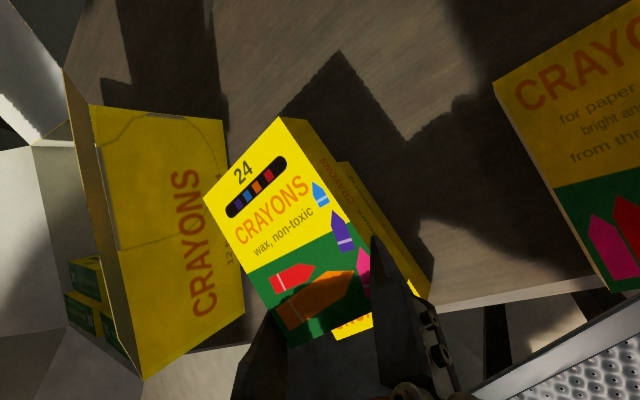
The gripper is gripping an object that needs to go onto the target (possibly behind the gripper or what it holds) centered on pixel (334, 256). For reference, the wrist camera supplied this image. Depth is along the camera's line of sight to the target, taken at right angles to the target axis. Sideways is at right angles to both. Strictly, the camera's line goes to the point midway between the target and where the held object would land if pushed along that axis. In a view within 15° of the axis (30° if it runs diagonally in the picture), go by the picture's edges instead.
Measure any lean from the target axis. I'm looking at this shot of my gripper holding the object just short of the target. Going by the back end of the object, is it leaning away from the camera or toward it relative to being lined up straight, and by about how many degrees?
Toward the camera, 5°
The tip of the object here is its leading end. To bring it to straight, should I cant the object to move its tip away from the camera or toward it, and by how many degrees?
Tip toward the camera, 5°
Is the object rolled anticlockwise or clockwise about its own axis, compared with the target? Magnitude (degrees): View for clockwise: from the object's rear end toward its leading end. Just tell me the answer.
Anticlockwise, 1 degree
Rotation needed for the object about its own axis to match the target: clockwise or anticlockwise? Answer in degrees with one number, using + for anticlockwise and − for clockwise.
-1
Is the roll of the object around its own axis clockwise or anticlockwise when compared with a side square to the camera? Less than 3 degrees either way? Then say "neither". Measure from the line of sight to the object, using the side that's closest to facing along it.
Anticlockwise
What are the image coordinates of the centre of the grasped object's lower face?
x=311, y=224
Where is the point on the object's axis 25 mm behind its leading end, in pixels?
x=286, y=234
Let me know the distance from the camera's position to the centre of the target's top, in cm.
17.1 cm
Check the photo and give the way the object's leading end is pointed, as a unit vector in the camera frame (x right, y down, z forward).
[0.45, -0.13, 0.89]
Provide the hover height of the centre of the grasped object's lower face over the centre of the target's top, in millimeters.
17.0 mm
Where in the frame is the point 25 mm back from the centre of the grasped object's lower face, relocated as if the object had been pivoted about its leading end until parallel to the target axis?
x=283, y=235
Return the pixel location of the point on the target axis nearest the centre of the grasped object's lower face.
x=320, y=265
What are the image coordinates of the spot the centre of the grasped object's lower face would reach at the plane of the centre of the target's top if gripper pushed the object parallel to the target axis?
x=325, y=218
